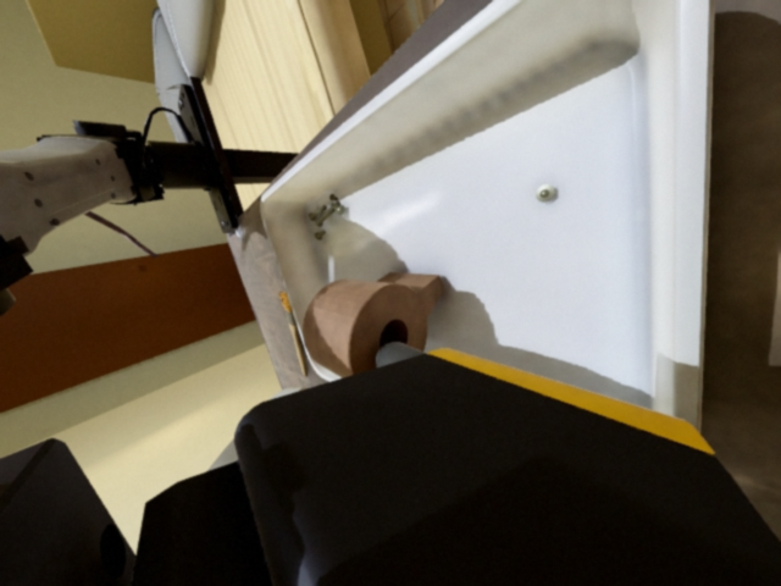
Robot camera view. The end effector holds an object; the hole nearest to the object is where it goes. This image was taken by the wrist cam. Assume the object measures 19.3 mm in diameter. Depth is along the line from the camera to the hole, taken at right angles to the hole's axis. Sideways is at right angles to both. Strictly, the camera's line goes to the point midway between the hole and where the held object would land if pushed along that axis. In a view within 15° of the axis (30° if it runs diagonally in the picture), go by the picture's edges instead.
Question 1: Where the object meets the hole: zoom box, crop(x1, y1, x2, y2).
crop(330, 290, 460, 420)
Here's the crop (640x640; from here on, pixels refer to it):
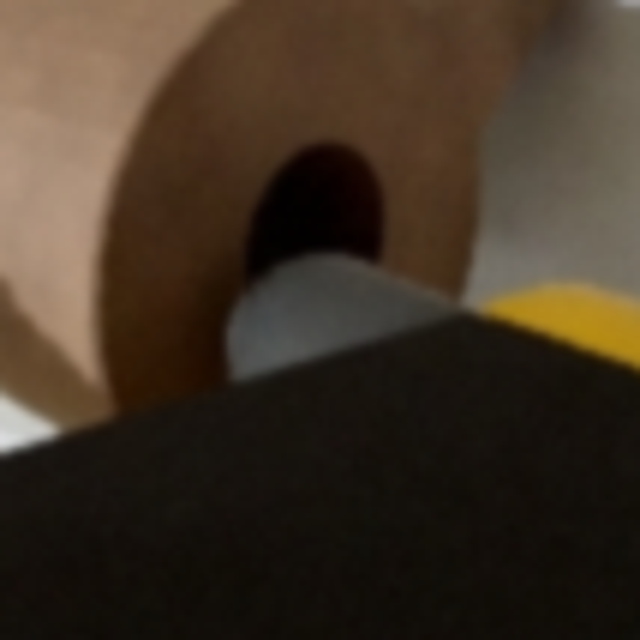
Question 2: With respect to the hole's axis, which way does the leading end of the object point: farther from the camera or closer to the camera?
farther
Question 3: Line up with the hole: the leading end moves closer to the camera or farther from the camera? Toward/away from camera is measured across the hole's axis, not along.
farther
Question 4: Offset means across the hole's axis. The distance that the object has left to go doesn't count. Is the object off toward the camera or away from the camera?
toward the camera
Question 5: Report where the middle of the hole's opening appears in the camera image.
(318, 241)
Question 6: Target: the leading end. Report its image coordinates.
(279, 322)
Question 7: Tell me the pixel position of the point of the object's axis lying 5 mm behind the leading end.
(306, 341)
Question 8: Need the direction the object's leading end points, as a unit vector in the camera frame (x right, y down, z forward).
[-0.52, -0.12, 0.84]
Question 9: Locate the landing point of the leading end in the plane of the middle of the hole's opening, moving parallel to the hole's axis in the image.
(270, 319)
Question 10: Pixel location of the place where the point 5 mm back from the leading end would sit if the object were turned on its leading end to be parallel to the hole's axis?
(316, 337)
